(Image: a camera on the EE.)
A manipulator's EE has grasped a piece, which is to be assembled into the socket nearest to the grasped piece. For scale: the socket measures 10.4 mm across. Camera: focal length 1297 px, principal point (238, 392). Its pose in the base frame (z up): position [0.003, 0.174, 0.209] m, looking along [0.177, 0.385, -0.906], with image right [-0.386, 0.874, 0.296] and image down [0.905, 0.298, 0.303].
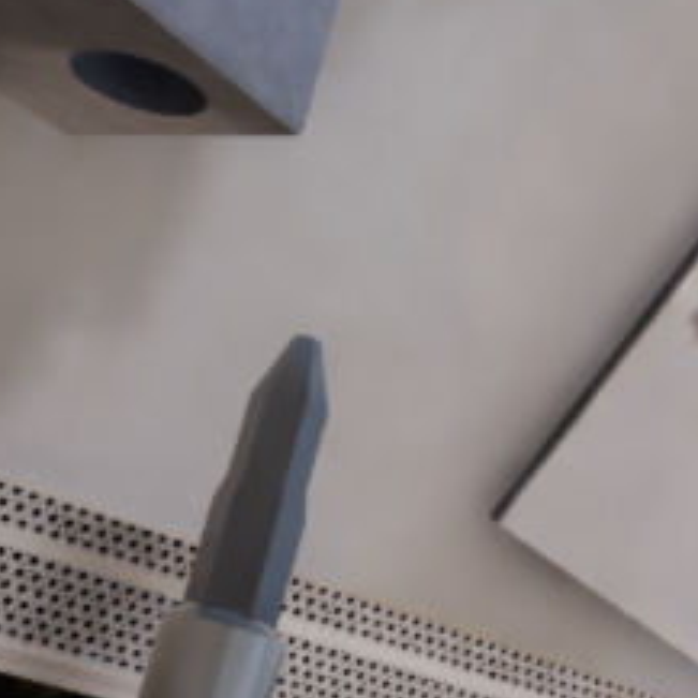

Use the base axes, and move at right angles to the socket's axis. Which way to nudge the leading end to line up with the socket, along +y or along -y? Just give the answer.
-y

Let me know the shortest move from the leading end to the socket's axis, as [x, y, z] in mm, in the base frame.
[1.3, -16.5, -3.6]

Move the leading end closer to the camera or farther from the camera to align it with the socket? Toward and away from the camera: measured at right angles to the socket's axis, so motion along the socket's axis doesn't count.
Closer

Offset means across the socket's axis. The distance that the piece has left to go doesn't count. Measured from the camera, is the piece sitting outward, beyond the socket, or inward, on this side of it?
Outward

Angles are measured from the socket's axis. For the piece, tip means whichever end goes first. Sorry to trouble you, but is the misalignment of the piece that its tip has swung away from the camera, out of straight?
Yes

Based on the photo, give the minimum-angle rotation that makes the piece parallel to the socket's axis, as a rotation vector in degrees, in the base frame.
[-1, 4, 3]

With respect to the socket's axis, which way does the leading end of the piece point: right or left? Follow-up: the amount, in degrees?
Right, 1 degree

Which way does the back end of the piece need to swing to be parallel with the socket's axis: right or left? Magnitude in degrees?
Right, 1 degree

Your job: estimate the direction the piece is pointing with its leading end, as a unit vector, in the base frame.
[-0.91, 0.05, -0.41]
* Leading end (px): (307, 339)
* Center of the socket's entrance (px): (138, 84)
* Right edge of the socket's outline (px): (207, 104)
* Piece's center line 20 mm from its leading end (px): (231, 605)
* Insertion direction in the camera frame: [0.26, -0.95, 0.15]
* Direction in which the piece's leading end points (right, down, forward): [0.28, -0.93, 0.23]
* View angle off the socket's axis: 70 degrees
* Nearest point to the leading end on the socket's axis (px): (83, 269)
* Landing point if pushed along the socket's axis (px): (356, 158)
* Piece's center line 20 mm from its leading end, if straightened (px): (236, 607)
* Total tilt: 5 degrees
